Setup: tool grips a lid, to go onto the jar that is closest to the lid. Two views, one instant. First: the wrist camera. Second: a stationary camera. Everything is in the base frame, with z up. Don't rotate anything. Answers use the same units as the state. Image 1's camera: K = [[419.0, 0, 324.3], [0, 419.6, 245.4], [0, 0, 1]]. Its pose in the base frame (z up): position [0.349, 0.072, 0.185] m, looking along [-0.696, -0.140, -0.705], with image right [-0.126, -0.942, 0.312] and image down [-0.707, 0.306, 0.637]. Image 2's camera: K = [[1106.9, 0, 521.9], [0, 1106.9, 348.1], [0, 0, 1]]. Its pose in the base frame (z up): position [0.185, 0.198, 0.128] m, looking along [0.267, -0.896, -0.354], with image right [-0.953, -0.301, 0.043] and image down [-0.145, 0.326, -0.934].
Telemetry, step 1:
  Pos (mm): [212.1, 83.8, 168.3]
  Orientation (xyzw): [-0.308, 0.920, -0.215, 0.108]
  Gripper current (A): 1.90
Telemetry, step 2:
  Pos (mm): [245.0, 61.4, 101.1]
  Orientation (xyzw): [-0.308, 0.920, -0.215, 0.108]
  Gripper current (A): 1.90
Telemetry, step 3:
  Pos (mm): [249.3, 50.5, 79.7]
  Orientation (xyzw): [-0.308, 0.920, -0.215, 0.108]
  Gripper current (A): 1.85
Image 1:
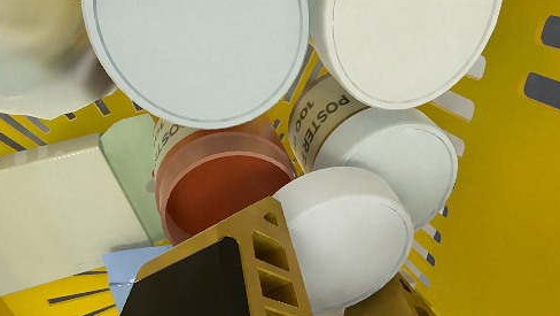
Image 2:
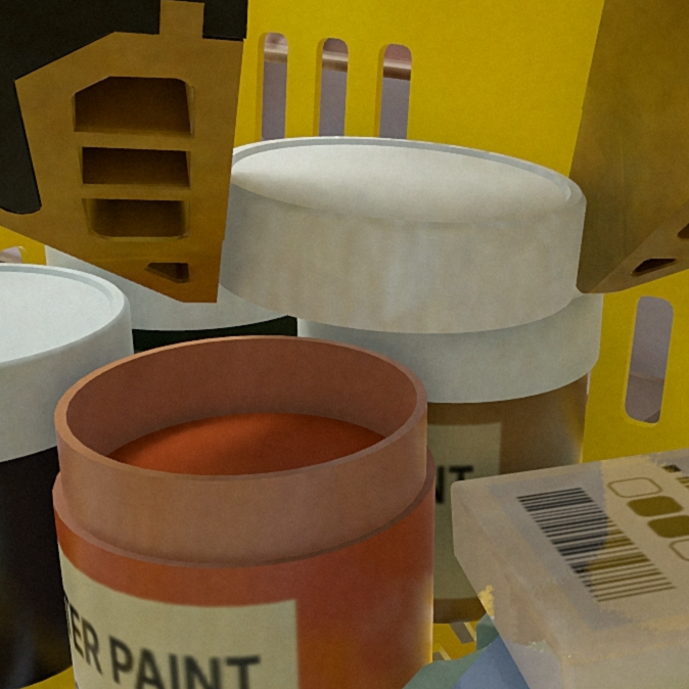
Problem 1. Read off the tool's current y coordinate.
50.5 mm
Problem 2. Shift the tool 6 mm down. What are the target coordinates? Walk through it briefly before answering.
Now at [249.3, 50.5, 79.7]
Move by [0.0, 0.0, -6.0]
x: 249.3 + 0.0 = 249.3
y: 50.5 + 0.0 = 50.5
z: 79.7 - 6.0 = 73.7
Final answer: [249.3, 50.5, 73.7]
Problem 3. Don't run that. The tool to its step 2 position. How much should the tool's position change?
[-4.3, 10.9, 21.4]
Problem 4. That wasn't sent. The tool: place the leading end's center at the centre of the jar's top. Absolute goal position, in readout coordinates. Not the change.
[259.1, 77.8, 68.2]
